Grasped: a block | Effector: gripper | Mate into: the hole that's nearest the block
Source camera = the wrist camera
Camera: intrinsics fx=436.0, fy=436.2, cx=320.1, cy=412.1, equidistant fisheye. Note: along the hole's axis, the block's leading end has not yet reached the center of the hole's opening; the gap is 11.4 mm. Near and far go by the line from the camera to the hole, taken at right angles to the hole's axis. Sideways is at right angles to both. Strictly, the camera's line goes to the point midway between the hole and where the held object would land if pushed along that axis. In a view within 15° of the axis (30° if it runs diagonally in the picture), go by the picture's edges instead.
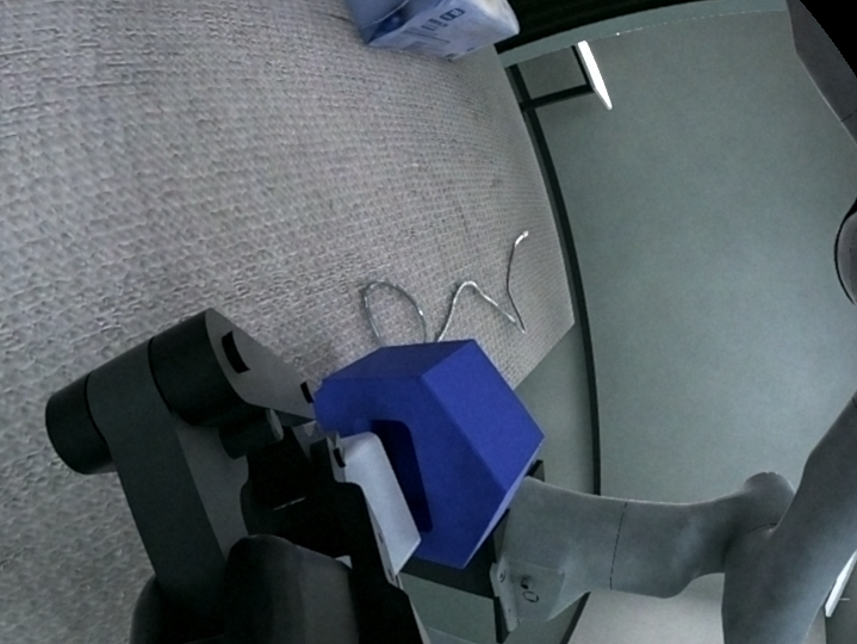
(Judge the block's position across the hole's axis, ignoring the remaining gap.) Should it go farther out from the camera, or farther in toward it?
Farther in toward the camera, 2.6 mm.

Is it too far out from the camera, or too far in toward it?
Too far out from the camera, 2.6 mm.

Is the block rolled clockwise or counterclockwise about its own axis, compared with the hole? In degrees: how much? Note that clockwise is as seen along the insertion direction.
11° counterclockwise

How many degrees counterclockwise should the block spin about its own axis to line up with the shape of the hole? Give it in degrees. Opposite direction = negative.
-11

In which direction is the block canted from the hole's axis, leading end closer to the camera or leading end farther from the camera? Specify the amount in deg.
10° farther

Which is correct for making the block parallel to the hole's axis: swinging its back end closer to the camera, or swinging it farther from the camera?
Farther
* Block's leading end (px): x=372, y=494
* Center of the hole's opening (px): x=393, y=477
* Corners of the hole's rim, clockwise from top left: x=350, y=418, x=407, y=421, x=434, y=534, x=382, y=521
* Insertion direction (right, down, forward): [0.68, -0.42, 0.60]
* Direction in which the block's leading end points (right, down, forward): [0.57, -0.36, 0.74]
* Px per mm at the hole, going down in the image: 2.5
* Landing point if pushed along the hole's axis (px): x=390, y=479
